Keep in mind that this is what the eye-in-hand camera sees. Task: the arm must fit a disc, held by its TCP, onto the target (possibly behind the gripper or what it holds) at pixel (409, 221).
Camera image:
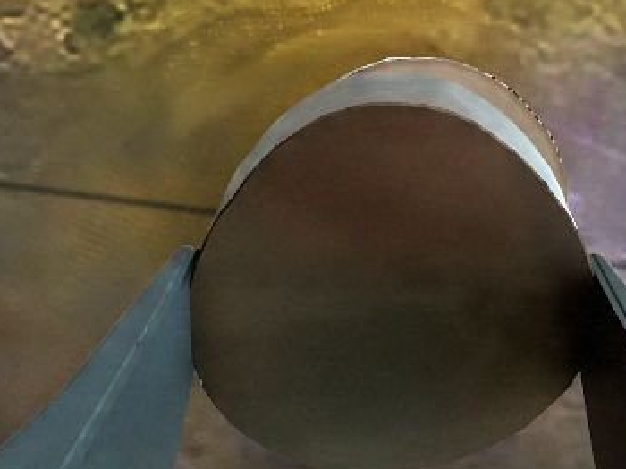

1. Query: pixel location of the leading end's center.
(390, 249)
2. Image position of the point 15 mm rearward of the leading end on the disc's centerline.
(390, 297)
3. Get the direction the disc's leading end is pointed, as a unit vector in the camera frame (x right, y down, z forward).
[-0.07, -0.33, 0.94]
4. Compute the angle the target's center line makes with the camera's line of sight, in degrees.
13°
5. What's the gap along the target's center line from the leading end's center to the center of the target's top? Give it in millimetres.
Hard to tell when looking along the axis: about 12 to 29 mm. A side view would settle it.
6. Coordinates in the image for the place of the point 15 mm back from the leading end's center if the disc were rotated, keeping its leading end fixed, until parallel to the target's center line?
(392, 275)
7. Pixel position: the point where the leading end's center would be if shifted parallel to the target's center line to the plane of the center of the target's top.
(388, 221)
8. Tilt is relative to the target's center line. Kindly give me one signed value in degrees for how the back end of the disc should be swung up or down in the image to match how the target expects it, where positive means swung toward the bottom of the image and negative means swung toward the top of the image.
-14°
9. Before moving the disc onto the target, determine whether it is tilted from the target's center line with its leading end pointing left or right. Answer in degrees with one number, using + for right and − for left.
+1
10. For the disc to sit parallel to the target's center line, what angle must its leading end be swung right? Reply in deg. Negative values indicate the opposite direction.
-1
